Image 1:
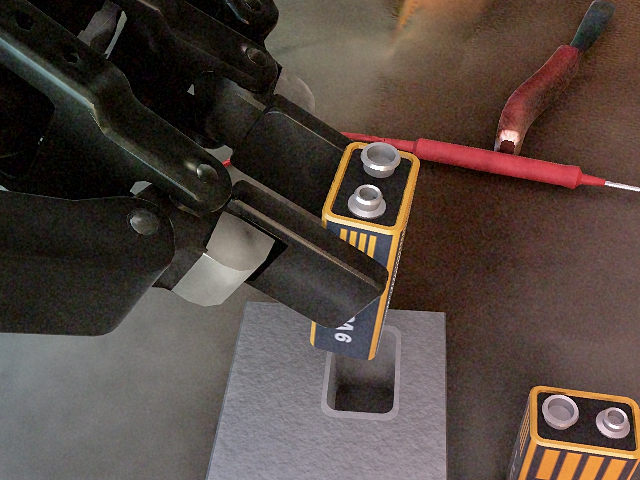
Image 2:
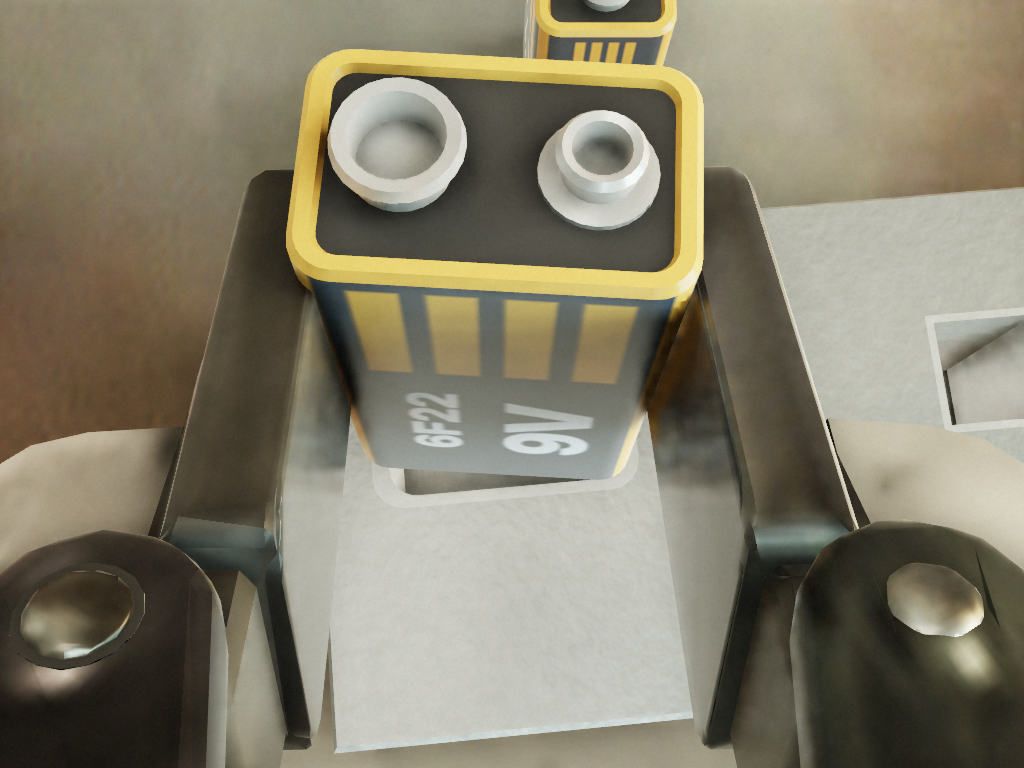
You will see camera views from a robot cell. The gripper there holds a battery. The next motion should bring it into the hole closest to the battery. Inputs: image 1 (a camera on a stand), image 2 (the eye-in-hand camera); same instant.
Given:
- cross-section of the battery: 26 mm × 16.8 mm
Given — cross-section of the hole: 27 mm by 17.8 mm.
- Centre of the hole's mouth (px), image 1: [362, 368]
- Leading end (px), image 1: [352, 315]
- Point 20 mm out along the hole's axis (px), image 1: [362, 323]
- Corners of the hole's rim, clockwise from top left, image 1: [334, 327], [396, 331], [393, 414], [325, 409]
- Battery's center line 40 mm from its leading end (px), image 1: [370, 200]
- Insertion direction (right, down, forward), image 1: [0.04, 0.70, 0.72]
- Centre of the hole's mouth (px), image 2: [501, 412]
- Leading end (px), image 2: [498, 393]
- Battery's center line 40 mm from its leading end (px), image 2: [499, 201]
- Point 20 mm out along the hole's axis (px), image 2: [503, 372]
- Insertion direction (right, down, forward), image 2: [-0.02, 0.22, 0.97]
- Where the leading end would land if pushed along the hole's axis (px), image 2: [496, 434]
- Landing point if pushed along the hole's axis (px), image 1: [353, 366]
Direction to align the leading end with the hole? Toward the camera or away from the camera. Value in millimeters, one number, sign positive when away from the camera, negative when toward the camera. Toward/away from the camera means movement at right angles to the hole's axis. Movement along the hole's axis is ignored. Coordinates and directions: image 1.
-0.9
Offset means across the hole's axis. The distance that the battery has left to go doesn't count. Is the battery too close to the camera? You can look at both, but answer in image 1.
No.
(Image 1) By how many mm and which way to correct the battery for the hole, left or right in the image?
2.6 mm right
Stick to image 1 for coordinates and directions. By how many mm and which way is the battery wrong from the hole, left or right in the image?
2.6 mm left
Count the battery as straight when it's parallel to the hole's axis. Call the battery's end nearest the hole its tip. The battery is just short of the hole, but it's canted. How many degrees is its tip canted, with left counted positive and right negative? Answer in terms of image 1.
+6°
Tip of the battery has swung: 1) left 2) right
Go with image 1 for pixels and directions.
1
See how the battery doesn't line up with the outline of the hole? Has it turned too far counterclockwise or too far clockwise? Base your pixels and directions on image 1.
clockwise
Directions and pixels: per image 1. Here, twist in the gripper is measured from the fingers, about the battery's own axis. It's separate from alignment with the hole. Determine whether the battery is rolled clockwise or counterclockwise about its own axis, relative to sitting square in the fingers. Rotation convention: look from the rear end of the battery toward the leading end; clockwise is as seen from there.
Clockwise
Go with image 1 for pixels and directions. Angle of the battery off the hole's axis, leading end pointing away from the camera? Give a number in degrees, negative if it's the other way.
1
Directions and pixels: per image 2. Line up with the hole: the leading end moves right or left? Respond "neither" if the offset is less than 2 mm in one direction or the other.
neither
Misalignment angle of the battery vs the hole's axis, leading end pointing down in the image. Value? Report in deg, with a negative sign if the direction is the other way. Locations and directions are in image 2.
6
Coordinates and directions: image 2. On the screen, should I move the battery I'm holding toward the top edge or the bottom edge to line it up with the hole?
top
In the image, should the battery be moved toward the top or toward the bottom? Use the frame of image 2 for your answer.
Top
